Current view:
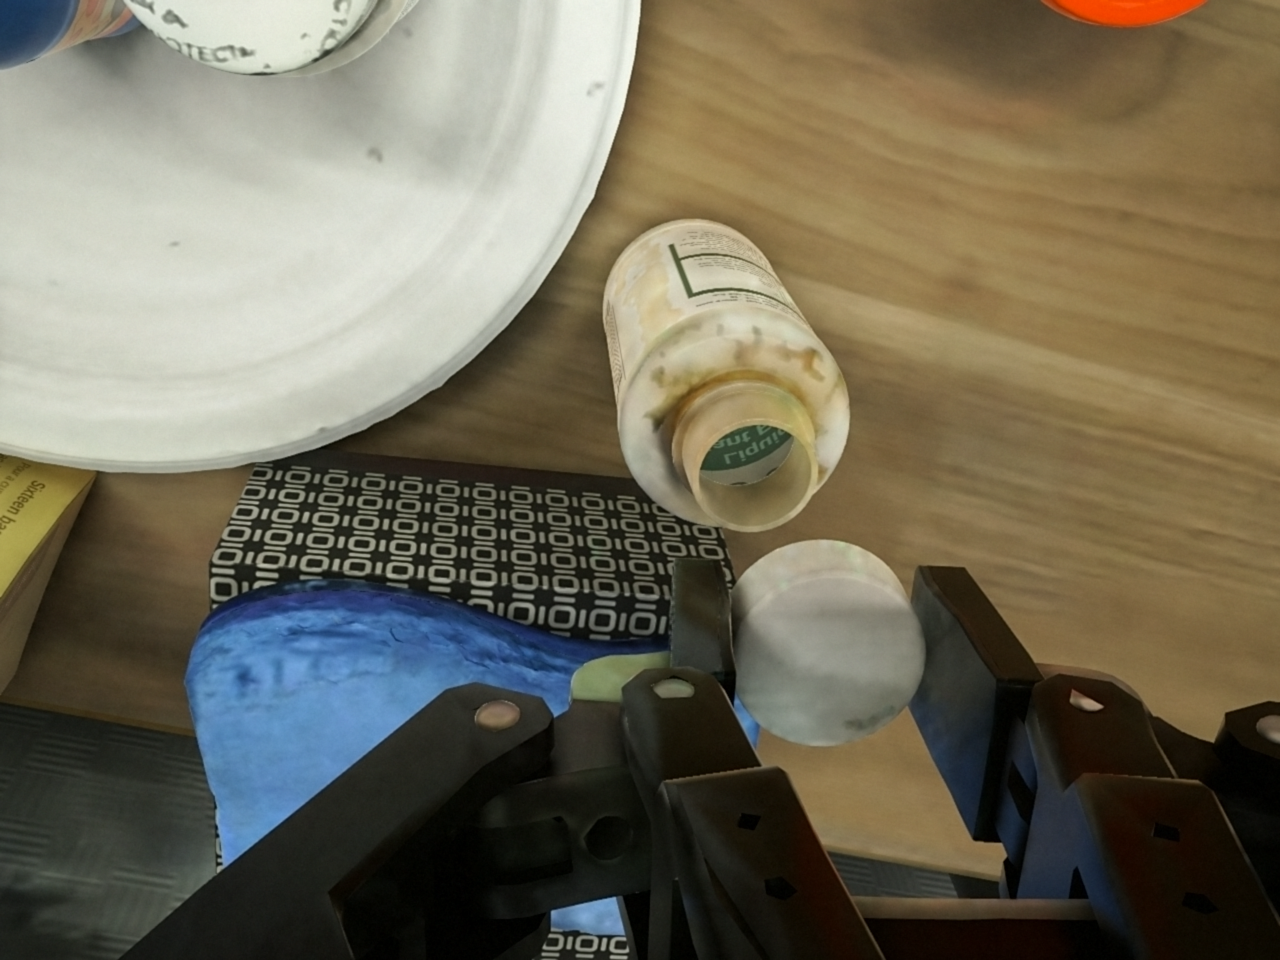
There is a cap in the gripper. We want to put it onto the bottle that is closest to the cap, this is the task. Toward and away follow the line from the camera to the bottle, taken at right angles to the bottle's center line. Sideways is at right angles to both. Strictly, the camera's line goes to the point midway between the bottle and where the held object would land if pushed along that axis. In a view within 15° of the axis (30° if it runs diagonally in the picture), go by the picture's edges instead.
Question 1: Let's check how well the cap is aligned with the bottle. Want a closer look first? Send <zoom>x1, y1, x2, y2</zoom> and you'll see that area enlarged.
<zoom>450, 360, 940, 850</zoom>
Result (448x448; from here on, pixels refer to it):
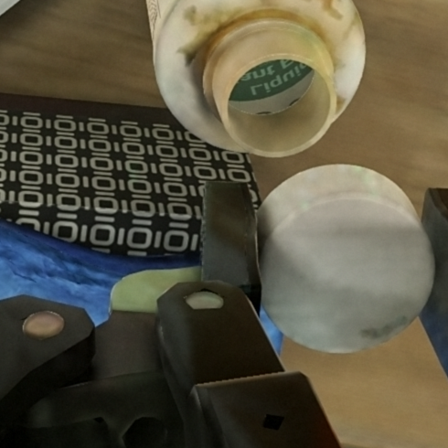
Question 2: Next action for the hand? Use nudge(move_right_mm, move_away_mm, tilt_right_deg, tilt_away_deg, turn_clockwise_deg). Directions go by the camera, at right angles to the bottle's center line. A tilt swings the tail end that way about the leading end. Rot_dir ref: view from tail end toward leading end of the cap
nudge(-0.5, -8.4, 0, 9, 0)
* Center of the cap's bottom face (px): [333, 243]
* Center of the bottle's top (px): [279, 107]
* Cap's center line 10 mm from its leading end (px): [344, 273]
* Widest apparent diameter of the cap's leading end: 174 px
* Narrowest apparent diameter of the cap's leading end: 154 px
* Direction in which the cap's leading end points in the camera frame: [-0.02, -0.32, 0.95]
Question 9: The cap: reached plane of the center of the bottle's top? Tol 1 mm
No
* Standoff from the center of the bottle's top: 33.1 mm
